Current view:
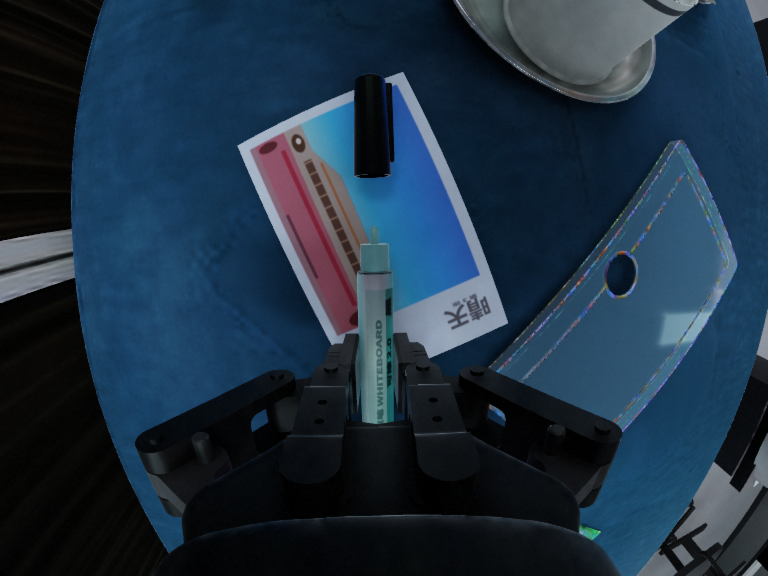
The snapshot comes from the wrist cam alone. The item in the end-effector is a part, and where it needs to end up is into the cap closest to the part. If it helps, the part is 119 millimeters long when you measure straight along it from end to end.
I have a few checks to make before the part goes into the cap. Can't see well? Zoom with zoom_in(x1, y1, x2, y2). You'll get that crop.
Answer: zoom_in(240, 100, 470, 330)
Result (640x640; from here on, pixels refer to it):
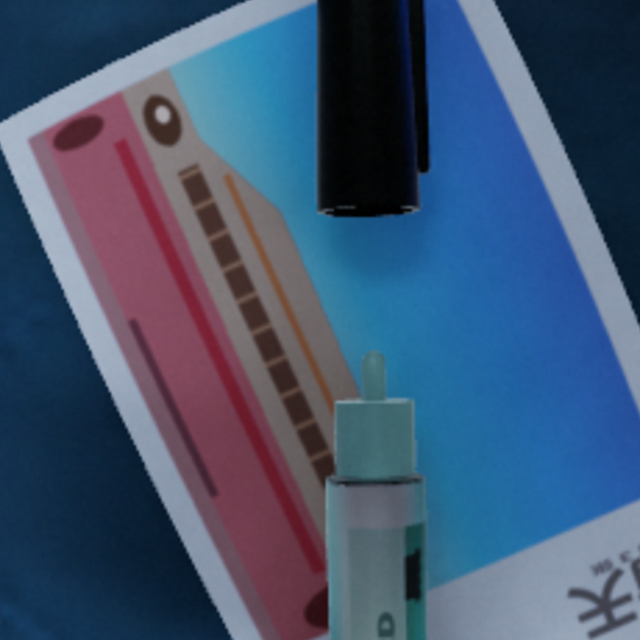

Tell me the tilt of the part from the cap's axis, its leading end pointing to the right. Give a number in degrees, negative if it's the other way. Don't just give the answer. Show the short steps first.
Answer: Leading end at (373, 350)
30 mm back along its center line: (376, 540)
If it were straight, that would be at (380, 538)
The difference has a component of 3.5 px to the left
At about 6.25 px/mm, that's 3.5 / 6.25 = 0.6 mm
Its rear end leans asin(0.6 / 30) = 1° that way, so its leading end points to the right
Final answer: 1
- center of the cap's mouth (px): (369, 211)
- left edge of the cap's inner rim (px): (324, 213)
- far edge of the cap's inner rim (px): (369, 216)
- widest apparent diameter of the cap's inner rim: 88 px
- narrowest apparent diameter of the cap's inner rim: 10 px
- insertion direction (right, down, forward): [-0.03, -0.98, -0.21]
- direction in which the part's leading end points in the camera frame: [-0.01, -0.98, -0.18]
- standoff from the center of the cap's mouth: 22.1 mm
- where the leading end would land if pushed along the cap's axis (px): (369, 210)
